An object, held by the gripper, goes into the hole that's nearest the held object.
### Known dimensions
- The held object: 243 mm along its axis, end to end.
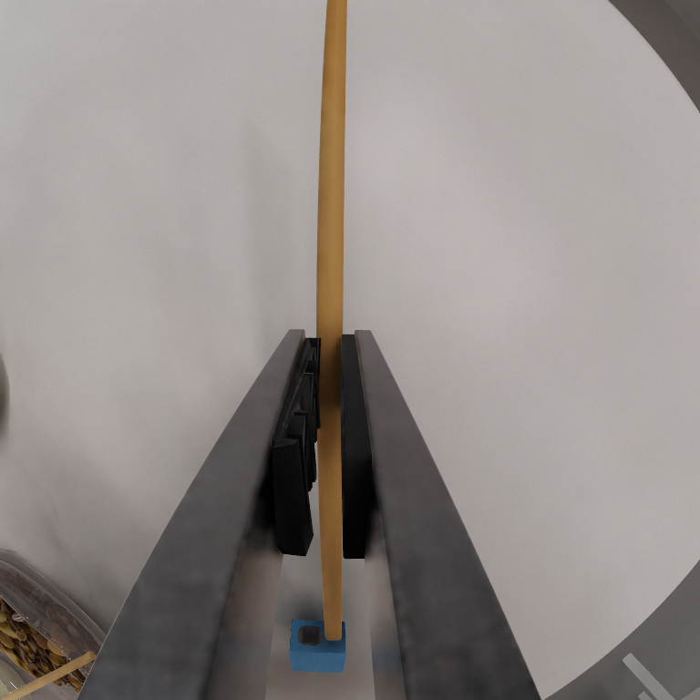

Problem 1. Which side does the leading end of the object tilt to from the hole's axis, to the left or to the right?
right

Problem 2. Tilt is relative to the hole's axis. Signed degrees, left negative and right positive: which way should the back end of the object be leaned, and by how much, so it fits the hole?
+3.6°

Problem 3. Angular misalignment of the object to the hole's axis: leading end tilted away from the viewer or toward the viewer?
toward
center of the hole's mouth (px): (310, 635)
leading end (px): (333, 635)
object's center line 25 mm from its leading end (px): (332, 605)
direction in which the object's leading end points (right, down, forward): [-0.02, 0.96, 0.26]
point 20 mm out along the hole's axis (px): (310, 613)
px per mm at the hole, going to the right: 2.4
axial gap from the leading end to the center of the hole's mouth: 1.3 mm
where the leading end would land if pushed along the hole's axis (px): (333, 636)
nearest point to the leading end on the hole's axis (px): (310, 634)
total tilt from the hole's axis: 4.1 deg
